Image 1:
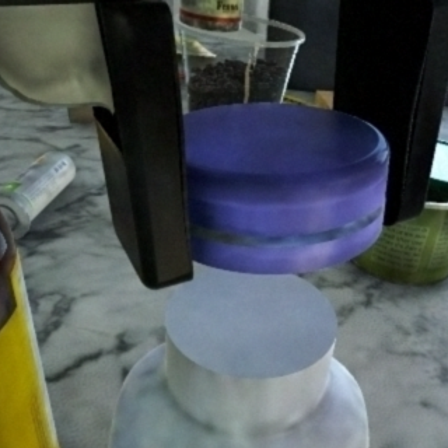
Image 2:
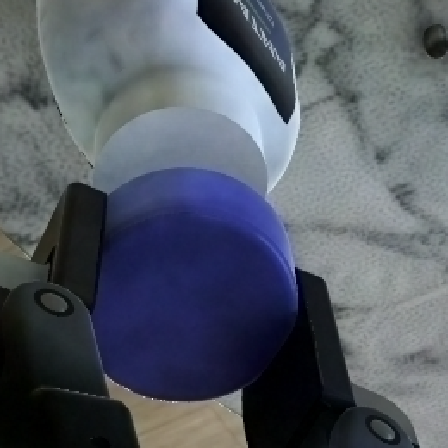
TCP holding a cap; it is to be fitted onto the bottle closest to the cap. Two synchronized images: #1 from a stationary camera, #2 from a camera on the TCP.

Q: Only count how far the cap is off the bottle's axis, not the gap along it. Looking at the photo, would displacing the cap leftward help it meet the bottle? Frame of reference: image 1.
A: Yes

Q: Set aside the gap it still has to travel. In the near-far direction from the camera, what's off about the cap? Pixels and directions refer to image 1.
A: It's too near the camera.

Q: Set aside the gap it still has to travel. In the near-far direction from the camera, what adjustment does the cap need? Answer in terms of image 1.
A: Move it farther from the camera.

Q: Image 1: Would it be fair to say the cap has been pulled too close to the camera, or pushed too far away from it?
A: pulled

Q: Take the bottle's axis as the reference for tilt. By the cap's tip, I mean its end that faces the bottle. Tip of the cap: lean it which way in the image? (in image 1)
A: Left

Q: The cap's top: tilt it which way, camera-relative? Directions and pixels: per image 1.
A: Toward the camera.

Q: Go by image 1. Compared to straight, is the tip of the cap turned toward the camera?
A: Yes

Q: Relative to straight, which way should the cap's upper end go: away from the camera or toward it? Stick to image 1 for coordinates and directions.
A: Its upper end should go toward the camera.
